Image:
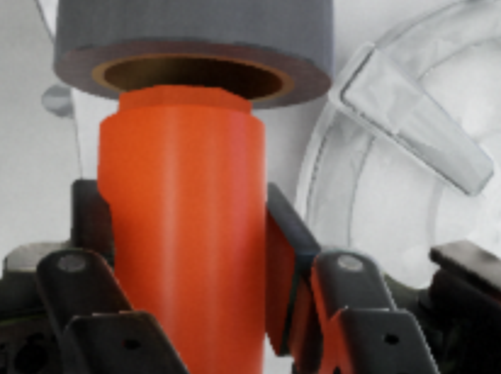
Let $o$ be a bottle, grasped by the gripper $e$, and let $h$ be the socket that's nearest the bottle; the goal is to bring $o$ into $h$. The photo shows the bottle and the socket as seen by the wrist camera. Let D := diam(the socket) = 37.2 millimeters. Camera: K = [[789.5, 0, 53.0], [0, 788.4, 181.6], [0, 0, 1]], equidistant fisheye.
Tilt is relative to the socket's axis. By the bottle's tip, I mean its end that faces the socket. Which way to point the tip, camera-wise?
Toward the camera.

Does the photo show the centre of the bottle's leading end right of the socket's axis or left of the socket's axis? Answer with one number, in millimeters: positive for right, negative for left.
-1.9

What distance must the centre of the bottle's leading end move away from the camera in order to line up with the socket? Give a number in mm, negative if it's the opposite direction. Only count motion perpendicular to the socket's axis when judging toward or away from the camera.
-7.4

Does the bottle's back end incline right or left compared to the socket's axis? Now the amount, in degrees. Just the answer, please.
Right, 2 degrees
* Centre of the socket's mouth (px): (192, 81)
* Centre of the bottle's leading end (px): (182, 105)
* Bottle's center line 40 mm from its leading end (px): (176, 294)
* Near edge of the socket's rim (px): (194, 57)
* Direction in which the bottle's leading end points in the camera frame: [0.06, -0.98, 0.18]
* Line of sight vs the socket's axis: 76 degrees
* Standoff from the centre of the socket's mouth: 3.5 mm
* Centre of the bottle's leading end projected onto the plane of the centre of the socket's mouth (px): (183, 89)
